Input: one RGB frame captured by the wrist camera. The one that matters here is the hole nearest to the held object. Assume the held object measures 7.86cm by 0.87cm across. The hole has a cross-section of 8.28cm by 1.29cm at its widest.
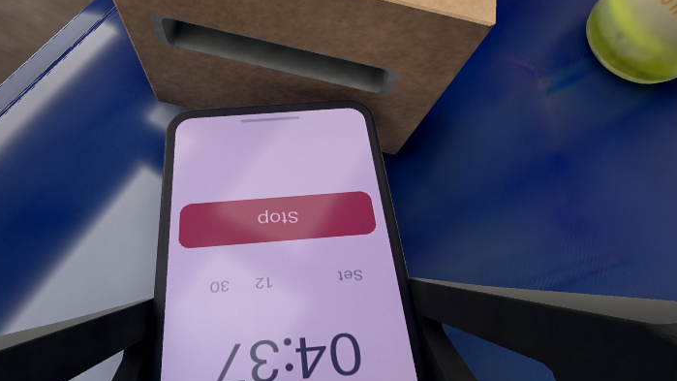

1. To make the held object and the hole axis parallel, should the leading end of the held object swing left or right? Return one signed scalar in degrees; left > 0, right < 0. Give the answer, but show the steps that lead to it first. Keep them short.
Leading end at (270, 109)
50 mm back along its center line: (278, 226)
If it were straight, that would be at (239, 229)
The difference has a component of 35.8 px right
At about 2.91 px/mm, that's 35.8 / 2.91 = 12.3 mm
Its back end leans asin(12.3 / 50) = 14° that way, so its leading end points left
So: -14
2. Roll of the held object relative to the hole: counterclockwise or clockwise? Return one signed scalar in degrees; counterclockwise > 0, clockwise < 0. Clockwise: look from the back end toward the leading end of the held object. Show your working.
Across its leading end, its midline runs from (181, 115) to (357, 104)
Matched to the hole, that would run from (179, 109) to (355, 110)
So it's rolled about 6° counterclockwise
So: 6
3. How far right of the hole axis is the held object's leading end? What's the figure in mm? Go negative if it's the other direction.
2.9
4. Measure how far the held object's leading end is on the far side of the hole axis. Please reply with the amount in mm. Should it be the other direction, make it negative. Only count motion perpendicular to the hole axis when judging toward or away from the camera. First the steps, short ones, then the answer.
Leading end at (270, 109), hole at (276, 57)
Gap along the axis ≈ 12.5 mm
Pushed straight in, it lands at (276, 84)
Its miss has a component of 25.1 px away from the camera
Scale that way ≈ 1.76 px/mm
Offset = 25.1 / 1.76 = 14.3 mm
So: 14.3
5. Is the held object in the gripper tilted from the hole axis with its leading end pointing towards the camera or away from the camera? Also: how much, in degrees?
Away, 9 degrees
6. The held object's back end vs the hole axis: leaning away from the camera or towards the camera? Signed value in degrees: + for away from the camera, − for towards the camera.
-9
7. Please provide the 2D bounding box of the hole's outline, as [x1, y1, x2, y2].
[159, 16, 391, 94]
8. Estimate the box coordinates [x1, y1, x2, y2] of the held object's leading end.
[180, 97, 356, 121]
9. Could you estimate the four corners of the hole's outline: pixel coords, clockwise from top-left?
(159, 16), (391, 70), (380, 94), (168, 44)
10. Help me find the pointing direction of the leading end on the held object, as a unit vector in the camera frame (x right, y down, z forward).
[-0.09, -0.91, 0.40]
